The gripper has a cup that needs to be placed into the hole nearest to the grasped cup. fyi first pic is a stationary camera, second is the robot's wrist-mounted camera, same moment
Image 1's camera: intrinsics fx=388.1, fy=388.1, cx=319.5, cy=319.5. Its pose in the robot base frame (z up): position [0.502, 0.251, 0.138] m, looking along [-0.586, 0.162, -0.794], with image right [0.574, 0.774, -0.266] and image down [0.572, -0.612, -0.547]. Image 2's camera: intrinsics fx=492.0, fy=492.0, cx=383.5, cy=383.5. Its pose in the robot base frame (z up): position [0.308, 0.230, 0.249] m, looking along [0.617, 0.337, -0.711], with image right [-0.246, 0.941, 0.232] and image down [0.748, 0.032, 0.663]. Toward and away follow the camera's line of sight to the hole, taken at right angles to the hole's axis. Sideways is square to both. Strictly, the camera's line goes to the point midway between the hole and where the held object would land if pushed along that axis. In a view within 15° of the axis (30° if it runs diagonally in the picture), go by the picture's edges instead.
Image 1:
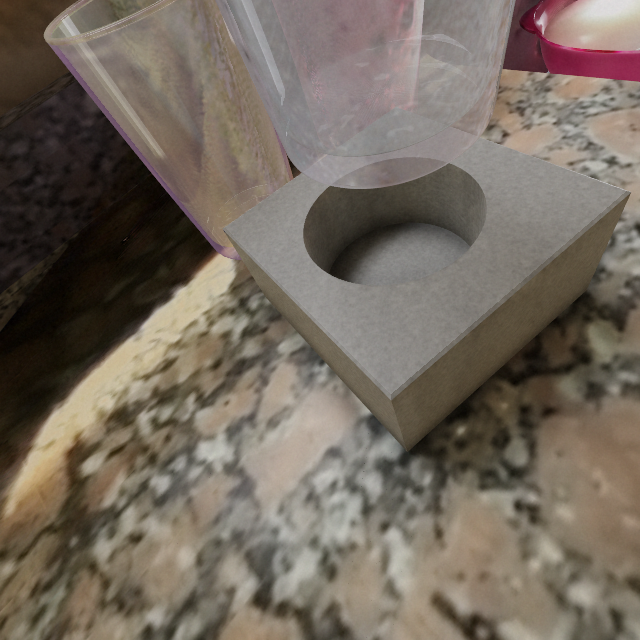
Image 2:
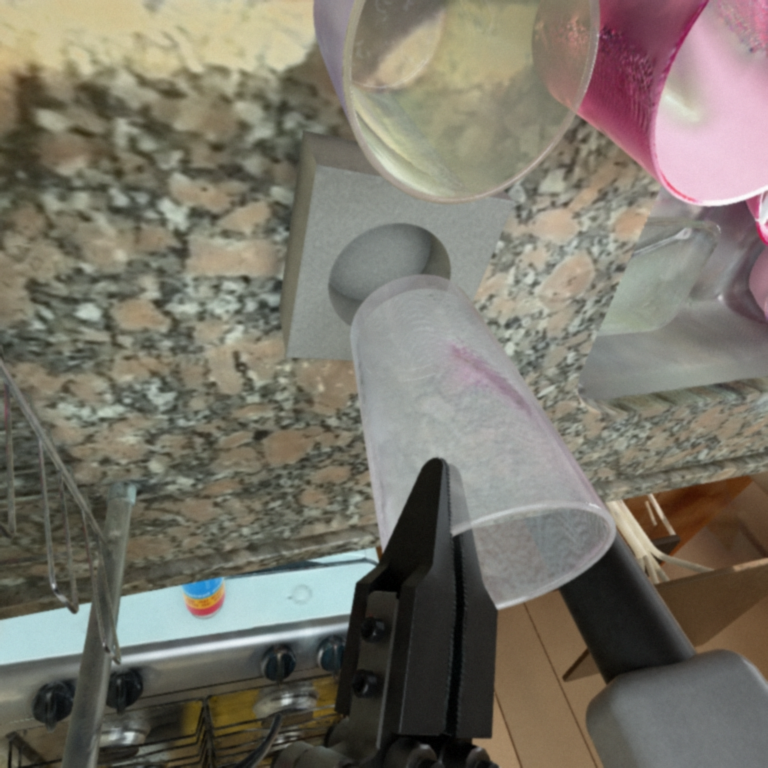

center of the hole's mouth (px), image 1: (389, 214)
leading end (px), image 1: (383, 121)
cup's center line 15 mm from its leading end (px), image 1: (376, 63)
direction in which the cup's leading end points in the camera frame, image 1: [0.26, 0.50, 0.82]
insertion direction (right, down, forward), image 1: [0.27, 0.55, 0.79]
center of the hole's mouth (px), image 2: (390, 283)
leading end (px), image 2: (411, 325)
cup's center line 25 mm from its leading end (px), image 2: (425, 363)
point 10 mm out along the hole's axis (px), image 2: (395, 294)
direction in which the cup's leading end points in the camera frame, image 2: [-0.20, -0.70, 0.69]
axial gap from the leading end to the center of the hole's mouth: 32.6 mm
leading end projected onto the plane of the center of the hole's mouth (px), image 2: (393, 287)
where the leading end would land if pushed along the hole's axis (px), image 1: (396, 213)
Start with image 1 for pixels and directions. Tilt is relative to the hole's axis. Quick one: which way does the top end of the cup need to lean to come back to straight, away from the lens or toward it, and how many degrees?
Away from the lens, 3°
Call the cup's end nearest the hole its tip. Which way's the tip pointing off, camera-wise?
Away from the camera.
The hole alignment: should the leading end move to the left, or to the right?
left
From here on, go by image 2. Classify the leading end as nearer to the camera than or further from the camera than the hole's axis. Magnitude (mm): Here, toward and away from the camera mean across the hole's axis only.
2.6 mm further
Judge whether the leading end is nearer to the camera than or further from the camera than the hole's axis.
further
